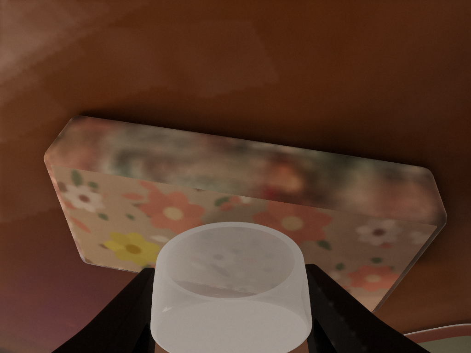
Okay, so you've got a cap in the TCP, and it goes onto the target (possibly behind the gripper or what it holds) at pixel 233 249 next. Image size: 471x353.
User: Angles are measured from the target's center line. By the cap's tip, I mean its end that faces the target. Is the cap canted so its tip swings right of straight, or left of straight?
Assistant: Left

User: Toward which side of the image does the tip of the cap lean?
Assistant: Left

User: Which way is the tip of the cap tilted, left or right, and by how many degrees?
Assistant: Left, 9 degrees

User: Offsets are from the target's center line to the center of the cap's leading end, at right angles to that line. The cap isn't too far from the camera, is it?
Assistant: Yes, it is.

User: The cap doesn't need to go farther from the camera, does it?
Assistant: No, it doesn't.

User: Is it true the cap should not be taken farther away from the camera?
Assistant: Yes
